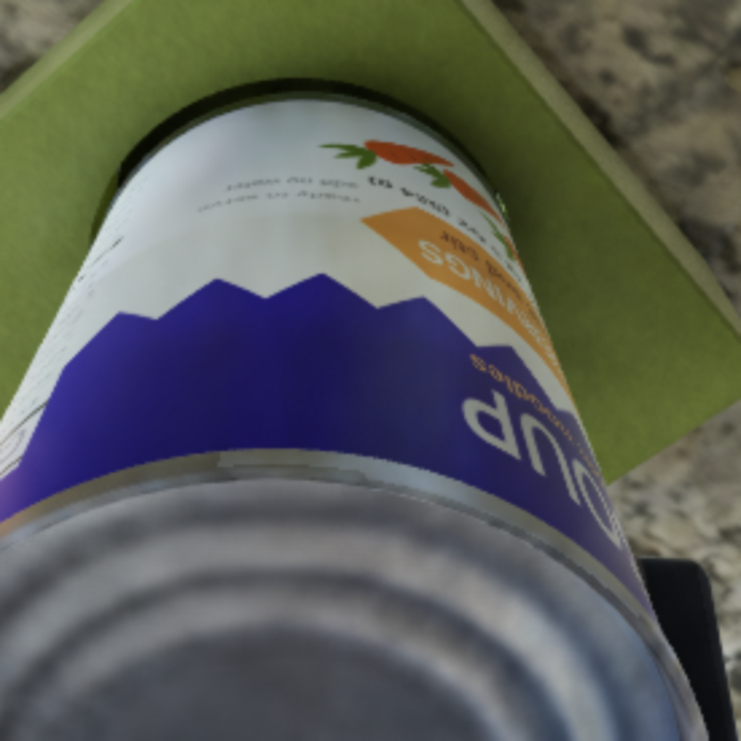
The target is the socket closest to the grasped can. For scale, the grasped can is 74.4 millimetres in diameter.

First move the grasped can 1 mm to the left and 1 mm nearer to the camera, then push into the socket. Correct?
Not yet. Tilt the grasped can's back end 5° further from the camera, pivoting on its leading end. Then make that move, and slide it straight in.
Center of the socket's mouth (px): (302, 281)
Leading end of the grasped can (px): (307, 301)
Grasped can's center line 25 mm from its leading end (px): (303, 368)
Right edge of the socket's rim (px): (514, 295)
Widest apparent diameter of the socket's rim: 428 px
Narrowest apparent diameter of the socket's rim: 377 px
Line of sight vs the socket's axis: 28°
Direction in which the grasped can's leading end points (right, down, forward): [-0.02, -0.34, 0.94]
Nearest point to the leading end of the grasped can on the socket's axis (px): (301, 296)
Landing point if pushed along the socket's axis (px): (308, 285)
